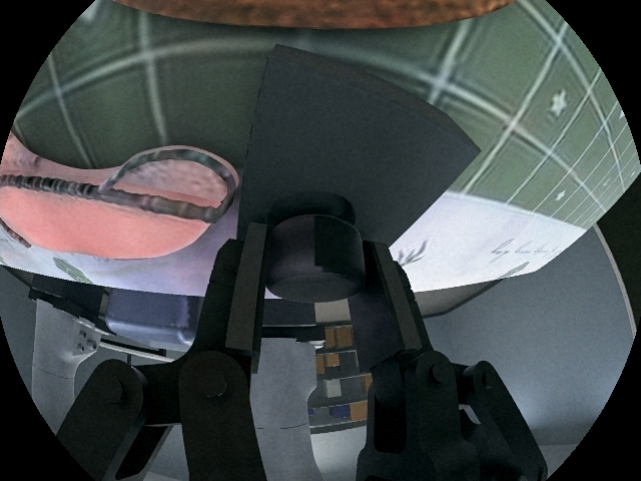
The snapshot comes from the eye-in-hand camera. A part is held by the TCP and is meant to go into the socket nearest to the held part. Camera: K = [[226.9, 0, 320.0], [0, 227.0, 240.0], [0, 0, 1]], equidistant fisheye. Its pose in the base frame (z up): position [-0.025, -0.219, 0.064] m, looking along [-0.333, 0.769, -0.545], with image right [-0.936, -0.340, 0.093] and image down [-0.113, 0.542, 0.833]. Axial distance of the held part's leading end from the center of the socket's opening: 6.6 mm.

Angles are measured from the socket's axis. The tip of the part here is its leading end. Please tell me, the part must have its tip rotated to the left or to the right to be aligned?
To the left.
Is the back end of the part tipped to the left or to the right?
left
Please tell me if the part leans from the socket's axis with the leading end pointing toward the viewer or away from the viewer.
toward
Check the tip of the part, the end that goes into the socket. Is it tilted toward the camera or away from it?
Toward the camera
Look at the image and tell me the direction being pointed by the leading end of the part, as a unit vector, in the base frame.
[-0.06, -0.05, -1.00]
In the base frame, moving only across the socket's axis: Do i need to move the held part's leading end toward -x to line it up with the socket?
no
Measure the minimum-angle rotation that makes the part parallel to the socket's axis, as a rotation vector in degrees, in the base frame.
[3, -3, 0]
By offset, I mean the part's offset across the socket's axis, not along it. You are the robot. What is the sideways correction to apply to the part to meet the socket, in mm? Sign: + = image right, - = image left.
-1 mm
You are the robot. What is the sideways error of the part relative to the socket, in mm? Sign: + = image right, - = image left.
+1 mm
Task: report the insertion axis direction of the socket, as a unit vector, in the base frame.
[0.00, 0.00, -1.00]
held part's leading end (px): (314, 239)
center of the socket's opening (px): (310, 223)
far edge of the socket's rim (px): (313, 247)
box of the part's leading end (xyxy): [269, 211, 359, 259]
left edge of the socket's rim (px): (266, 227)
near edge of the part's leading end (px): (312, 211)
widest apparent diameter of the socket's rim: 91 px
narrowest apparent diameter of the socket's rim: 57 px
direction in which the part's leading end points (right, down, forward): [-0.02, -0.85, 0.52]
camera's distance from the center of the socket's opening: 7.8 cm
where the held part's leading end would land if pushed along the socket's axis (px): (313, 223)
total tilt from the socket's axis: 5°
